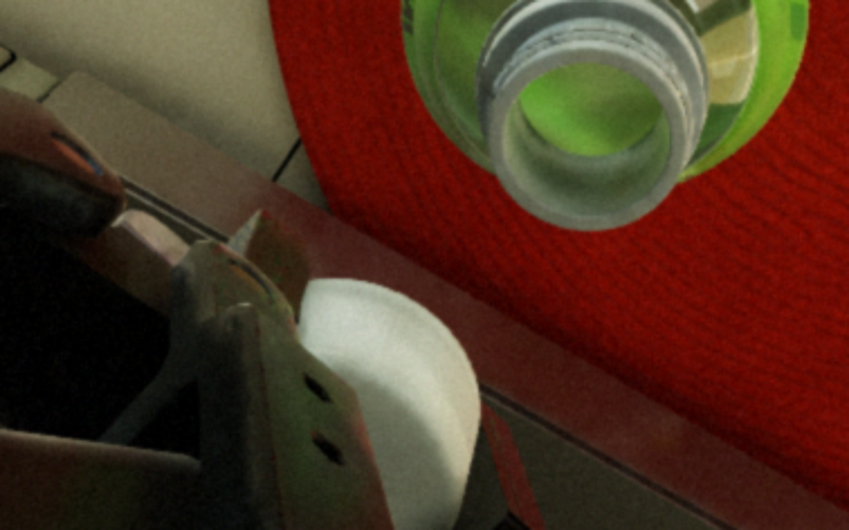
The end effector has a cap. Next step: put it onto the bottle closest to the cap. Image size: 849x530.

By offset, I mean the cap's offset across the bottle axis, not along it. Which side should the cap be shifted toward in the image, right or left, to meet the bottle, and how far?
Right, 20 mm

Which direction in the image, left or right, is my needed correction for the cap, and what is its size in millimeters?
Right, 20 mm

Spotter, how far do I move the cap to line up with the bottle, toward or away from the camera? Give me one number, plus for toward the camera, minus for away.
+21 mm

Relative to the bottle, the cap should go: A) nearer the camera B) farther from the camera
A
